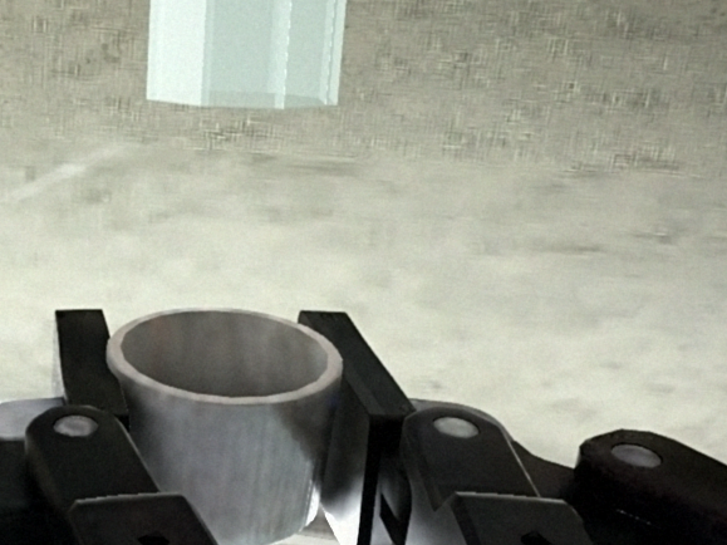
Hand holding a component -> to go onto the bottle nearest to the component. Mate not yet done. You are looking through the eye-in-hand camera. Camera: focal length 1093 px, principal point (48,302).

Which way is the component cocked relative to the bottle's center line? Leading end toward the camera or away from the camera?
Toward
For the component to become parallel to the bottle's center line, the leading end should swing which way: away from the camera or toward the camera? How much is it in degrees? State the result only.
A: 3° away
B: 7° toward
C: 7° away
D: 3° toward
C
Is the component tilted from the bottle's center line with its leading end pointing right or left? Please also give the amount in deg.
Right, 2°
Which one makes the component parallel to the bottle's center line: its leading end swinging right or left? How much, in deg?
Left, 2°
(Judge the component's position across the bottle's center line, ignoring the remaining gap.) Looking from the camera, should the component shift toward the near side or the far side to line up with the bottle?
Far side
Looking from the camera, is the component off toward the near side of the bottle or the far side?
Near side
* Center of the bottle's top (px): (239,98)
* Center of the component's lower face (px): (223,348)
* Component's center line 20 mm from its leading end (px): (211,474)
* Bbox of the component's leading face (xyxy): [106, 303, 342, 403]
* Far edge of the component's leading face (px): (226,304)
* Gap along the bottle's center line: 33.1 mm
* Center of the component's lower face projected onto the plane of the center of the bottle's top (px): (239,105)
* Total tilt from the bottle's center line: 7°
